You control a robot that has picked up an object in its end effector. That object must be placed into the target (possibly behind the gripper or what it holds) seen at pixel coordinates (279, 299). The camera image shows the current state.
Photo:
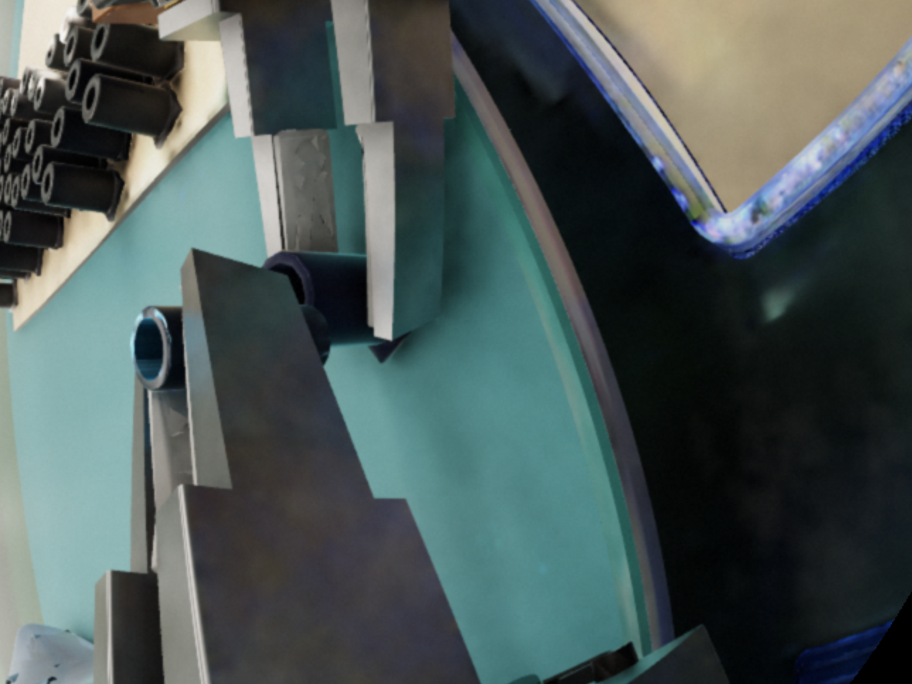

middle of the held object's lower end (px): (307, 339)
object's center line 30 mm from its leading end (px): (154, 348)
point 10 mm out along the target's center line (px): (236, 298)
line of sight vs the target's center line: 50°
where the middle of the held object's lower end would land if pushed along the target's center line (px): (311, 339)
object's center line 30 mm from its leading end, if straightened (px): (153, 344)

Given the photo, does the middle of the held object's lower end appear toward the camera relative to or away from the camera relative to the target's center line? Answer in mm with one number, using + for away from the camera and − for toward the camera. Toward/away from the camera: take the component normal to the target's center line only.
-9

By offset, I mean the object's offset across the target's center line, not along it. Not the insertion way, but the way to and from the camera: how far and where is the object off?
9 mm too close to the camera

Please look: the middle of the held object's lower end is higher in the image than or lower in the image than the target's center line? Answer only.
lower

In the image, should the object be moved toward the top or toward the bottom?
Top

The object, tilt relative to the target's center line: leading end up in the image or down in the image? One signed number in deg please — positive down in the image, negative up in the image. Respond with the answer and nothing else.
-1
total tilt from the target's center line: 1°
